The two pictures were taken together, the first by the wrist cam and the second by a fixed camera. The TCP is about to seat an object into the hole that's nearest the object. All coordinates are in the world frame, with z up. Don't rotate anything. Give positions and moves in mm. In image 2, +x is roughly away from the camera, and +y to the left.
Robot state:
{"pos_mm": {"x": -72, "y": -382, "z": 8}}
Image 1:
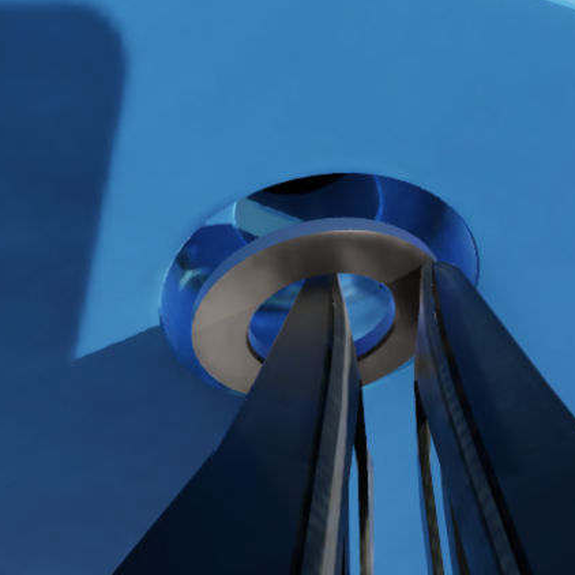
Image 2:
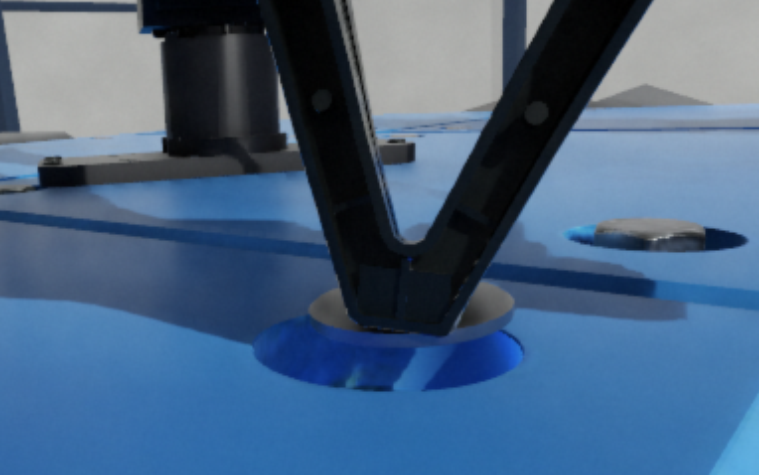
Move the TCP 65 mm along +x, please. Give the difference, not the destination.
{"x": 65, "y": 0, "z": 0}
